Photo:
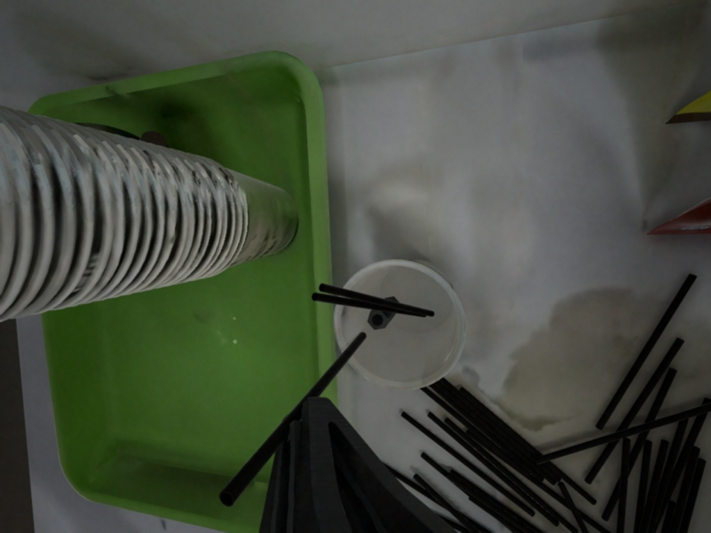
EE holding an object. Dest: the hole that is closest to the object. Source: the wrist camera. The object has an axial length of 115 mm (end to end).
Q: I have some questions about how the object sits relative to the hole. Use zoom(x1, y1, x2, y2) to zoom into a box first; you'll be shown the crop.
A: zoom(320, 270, 420, 370)
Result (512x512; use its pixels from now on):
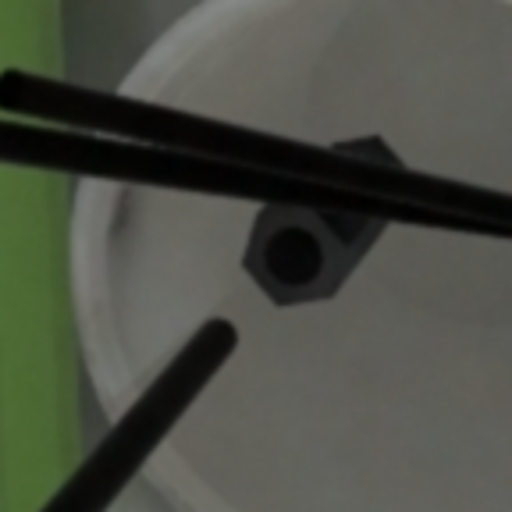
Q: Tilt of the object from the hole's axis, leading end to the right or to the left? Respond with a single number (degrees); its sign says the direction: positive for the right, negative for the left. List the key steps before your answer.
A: Leading end at (218, 336)
30 mm back along its center line: (123, 451)
If it were straight, that would be at (131, 431)
The difference has a component of 9.0 px to the left
At about 10.62 px/mm, that's 9.0 / 10.62 = 0.8 mm
Its back end leans asin(0.8 / 30) = 2° that way, so its leading end points to the right
Answer: 2
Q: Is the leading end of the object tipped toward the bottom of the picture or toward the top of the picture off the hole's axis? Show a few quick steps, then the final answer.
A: Leading end at (218, 336)
30 mm back along its center line: (123, 451)
If it were straight, that would be at (131, 431)
The difference has a component of 20.9 px toward the bottom of the picture
At about 10.74 px/mm, that's 20.9 / 10.74 = 1.9 mm
Its back end leans asin(1.9 / 30) = 4° that way, so its leading end points toward the top of the picture
Answer: up
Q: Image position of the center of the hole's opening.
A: (293, 256)
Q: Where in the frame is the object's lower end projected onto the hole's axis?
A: (219, 337)
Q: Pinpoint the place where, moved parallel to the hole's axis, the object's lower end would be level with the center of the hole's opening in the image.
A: (293, 255)
